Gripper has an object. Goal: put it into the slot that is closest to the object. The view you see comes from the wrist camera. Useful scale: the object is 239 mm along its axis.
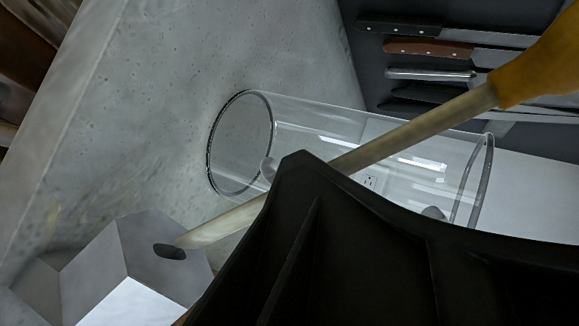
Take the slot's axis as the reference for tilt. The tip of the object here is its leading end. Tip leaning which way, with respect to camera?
Away from the camera.

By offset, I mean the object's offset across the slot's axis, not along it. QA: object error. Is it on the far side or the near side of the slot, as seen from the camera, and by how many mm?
Far side, 2.3 mm

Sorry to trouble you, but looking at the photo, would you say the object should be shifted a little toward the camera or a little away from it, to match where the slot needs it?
toward

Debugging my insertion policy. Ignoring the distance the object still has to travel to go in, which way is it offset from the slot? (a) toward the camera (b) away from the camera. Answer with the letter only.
b

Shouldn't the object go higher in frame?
Yes

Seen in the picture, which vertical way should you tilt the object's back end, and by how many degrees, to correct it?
Up, 11°

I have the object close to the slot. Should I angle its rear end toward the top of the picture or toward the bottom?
Top

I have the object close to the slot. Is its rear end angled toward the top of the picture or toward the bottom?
Bottom
